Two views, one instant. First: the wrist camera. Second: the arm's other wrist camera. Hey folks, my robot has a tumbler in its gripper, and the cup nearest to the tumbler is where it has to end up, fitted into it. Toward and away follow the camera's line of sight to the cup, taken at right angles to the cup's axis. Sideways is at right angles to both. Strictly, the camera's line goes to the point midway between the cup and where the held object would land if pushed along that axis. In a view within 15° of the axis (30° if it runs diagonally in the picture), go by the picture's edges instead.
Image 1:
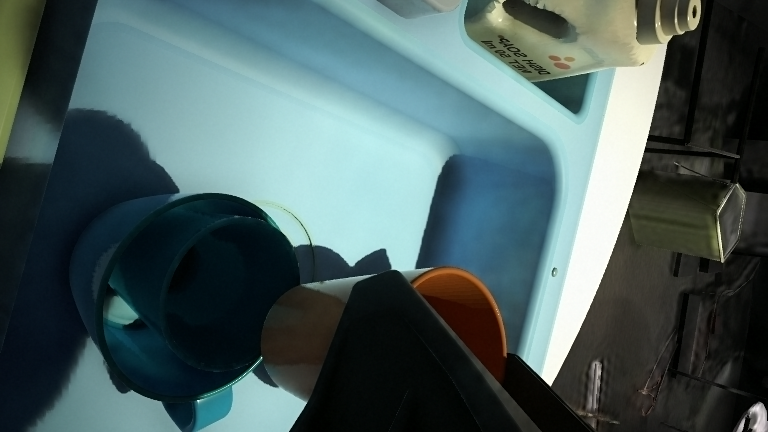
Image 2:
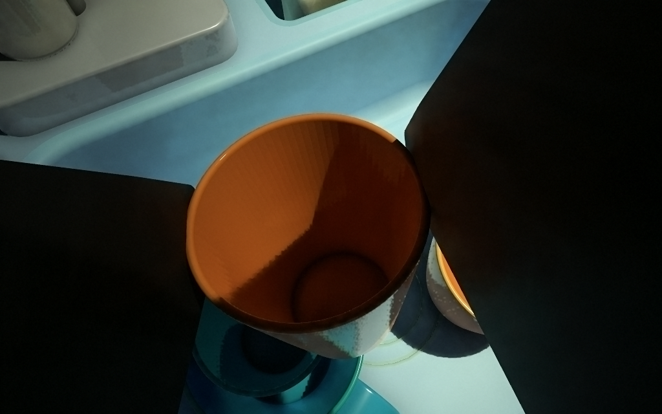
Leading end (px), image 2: (342, 302)
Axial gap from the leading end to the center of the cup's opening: 6.4 mm
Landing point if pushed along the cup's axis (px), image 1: (293, 331)

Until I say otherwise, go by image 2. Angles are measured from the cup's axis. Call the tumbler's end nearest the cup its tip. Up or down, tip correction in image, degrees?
Up 7°

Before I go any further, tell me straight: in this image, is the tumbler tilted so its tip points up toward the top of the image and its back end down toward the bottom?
No
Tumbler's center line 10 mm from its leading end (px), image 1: (328, 341)
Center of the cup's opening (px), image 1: (237, 295)
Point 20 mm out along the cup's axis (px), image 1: (282, 316)

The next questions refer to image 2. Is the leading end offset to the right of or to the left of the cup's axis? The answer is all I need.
Right

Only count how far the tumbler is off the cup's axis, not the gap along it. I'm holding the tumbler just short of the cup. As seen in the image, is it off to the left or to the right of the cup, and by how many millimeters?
To the right, 22.9 mm

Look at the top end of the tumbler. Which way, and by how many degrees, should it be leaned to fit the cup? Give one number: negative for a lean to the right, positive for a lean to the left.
-11°

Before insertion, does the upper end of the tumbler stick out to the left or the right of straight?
left
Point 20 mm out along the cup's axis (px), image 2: (250, 305)
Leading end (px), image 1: (306, 338)
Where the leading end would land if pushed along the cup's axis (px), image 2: (340, 306)

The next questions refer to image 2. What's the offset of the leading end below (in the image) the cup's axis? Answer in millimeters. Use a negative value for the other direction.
-3.4
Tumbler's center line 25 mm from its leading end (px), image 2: (328, 268)
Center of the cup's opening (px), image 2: (260, 317)

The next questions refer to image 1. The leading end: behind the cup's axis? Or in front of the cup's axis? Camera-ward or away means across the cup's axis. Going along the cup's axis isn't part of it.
Behind

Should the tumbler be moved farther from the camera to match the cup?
No
